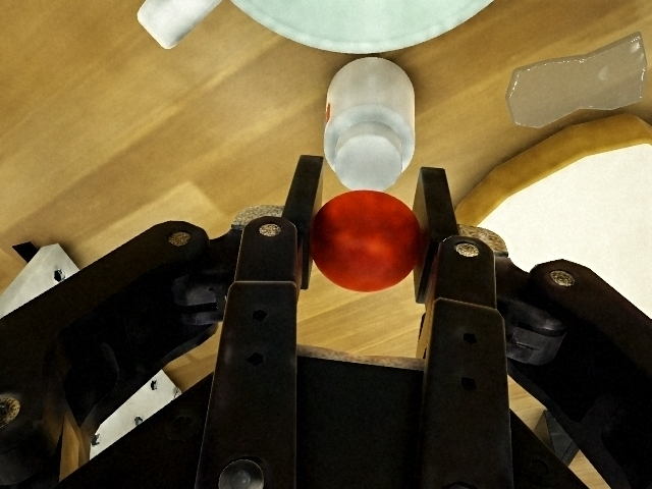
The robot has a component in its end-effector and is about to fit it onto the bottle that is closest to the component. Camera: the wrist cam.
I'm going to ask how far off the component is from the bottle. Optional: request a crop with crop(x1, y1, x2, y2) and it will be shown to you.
crop(240, 50, 480, 290)
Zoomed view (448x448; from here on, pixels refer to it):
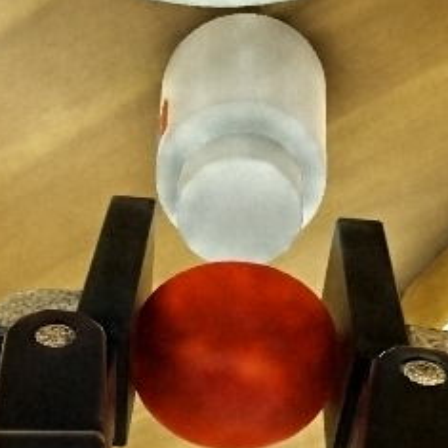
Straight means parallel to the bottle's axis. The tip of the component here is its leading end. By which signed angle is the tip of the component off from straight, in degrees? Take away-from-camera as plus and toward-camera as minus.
+3°
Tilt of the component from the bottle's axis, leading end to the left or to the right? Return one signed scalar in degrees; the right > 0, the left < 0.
1
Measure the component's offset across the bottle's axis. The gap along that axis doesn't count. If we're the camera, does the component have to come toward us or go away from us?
toward us
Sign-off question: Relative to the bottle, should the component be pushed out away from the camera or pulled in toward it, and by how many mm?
In toward the camera, 2.6 mm
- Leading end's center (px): (233, 346)
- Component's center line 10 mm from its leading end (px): (231, 389)
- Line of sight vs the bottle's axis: 31 degrees
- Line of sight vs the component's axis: 37 degrees
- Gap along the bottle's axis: 31.7 mm
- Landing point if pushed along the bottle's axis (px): (237, 230)
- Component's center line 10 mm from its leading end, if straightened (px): (232, 392)
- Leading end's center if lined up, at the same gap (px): (234, 332)
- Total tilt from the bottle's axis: 3 degrees
